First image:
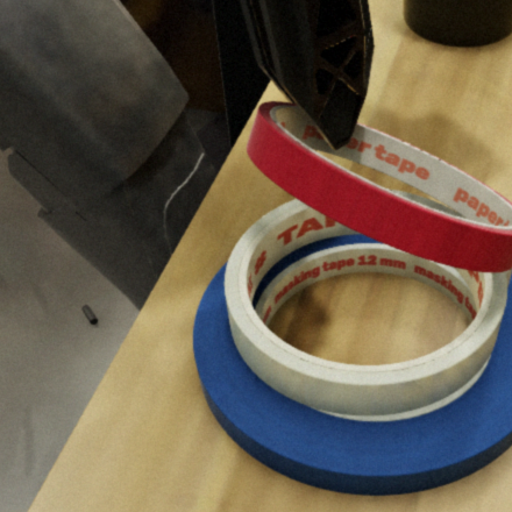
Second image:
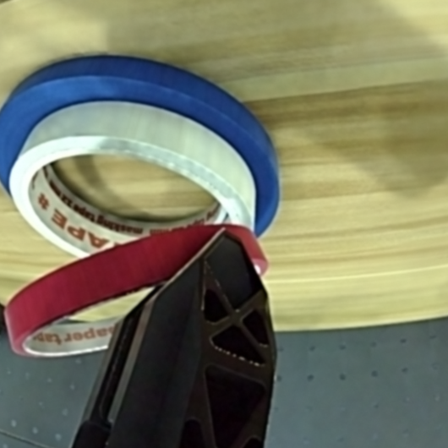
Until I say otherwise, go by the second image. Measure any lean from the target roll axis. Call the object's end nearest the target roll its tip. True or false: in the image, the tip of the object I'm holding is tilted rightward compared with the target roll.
False
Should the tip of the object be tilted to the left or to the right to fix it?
The tip should be tilted to the right.
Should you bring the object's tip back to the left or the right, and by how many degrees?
The right, 30.2°
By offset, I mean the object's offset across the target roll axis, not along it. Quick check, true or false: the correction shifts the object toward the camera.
False
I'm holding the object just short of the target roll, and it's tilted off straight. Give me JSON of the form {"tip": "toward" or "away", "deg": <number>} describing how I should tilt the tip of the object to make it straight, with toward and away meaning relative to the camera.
{"tip": "away", "deg": 3.0}
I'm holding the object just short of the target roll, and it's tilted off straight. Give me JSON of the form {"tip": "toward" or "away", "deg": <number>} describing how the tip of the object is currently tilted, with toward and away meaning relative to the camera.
{"tip": "toward", "deg": 3.0}
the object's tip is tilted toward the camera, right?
yes
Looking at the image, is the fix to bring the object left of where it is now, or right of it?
The fix is to bring it left.
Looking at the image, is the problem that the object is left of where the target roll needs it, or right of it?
It's right of it.
